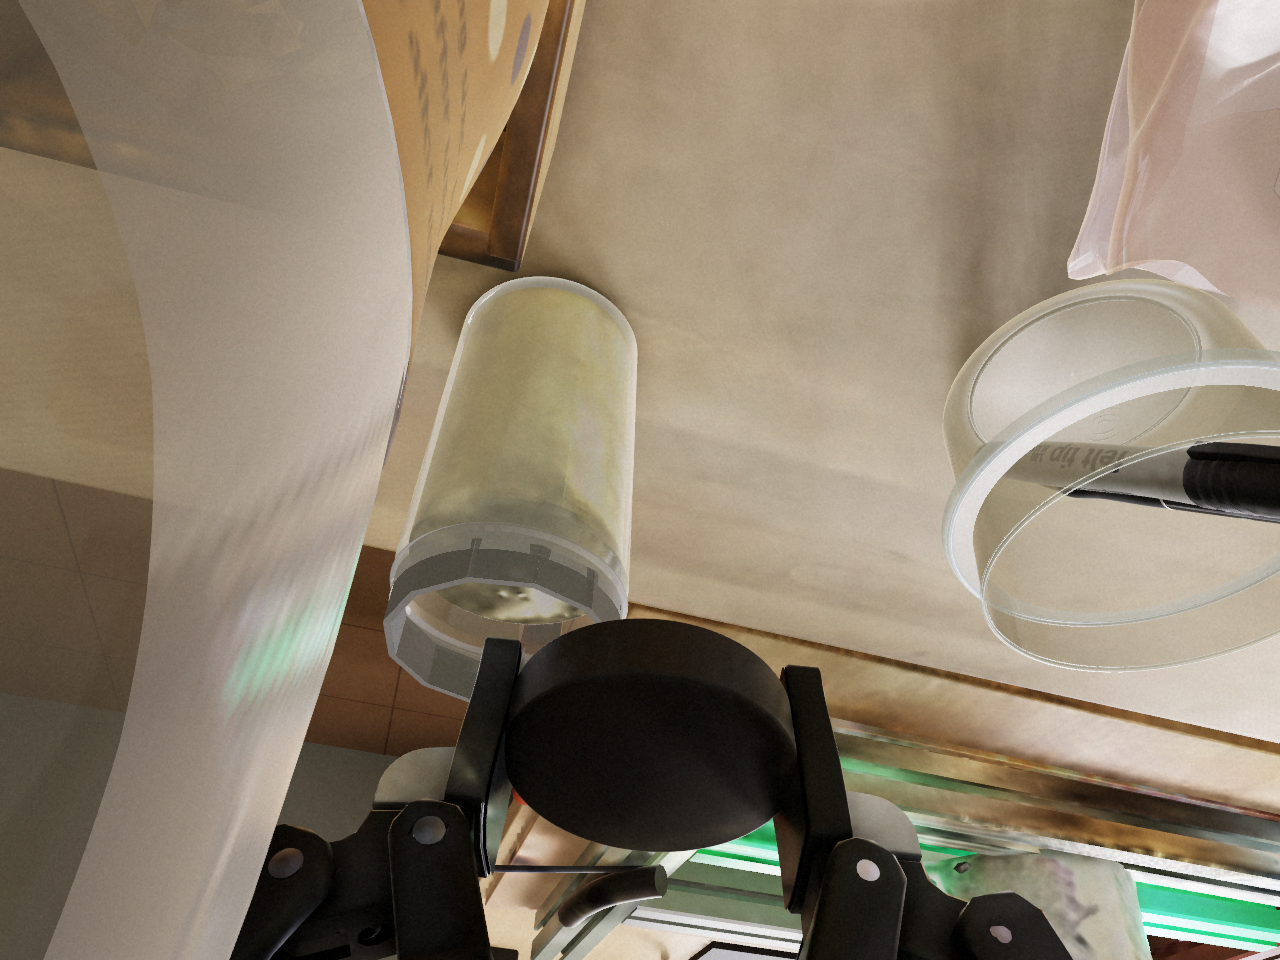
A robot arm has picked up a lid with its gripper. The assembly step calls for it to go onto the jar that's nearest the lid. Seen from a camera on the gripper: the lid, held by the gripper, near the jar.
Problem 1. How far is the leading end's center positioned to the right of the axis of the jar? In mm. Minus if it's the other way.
29.9

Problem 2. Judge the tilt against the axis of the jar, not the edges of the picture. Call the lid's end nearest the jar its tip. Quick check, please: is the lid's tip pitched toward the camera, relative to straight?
No

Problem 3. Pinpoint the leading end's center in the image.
[650, 714]

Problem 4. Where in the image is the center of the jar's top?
[501, 650]

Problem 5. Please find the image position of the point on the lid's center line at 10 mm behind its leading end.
[649, 758]

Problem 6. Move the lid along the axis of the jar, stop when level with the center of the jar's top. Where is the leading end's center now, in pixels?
[652, 663]
